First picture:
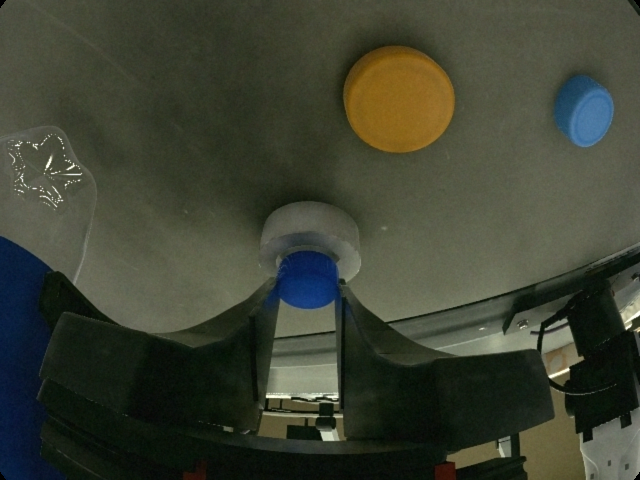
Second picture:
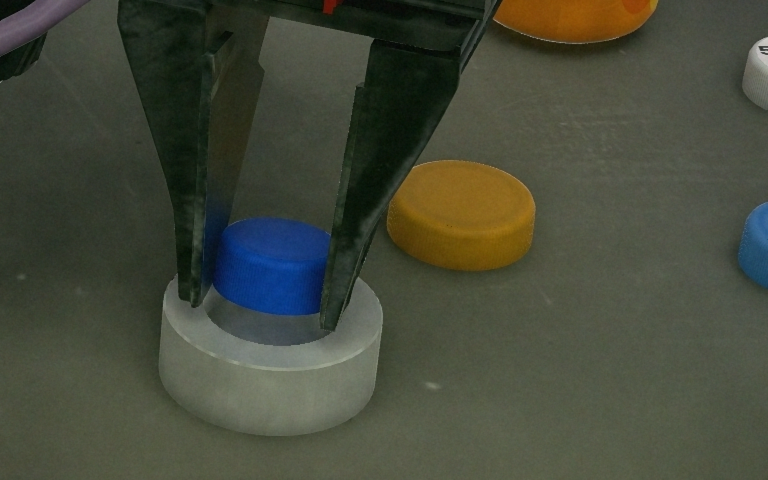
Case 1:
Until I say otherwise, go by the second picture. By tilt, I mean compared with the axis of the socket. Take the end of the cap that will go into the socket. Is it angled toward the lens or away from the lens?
Toward the lens
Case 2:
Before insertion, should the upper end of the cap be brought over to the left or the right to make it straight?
left
